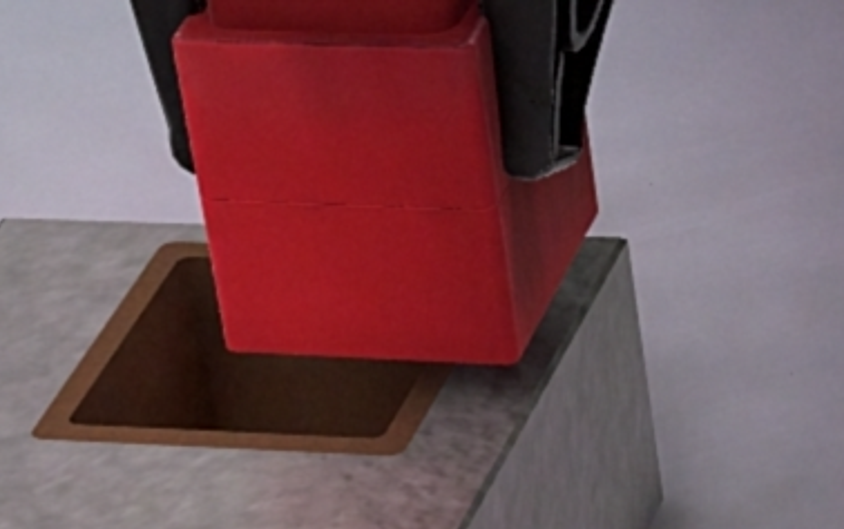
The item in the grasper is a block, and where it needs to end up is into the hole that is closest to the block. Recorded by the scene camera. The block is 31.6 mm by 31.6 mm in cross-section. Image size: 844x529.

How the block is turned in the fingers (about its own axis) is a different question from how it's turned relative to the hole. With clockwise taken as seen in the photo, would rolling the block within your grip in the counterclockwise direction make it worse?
No

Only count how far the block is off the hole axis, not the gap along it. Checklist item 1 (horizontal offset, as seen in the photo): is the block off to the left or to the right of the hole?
Right

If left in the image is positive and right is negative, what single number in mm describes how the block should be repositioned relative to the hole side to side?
+15.3 mm

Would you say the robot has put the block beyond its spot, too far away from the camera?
No
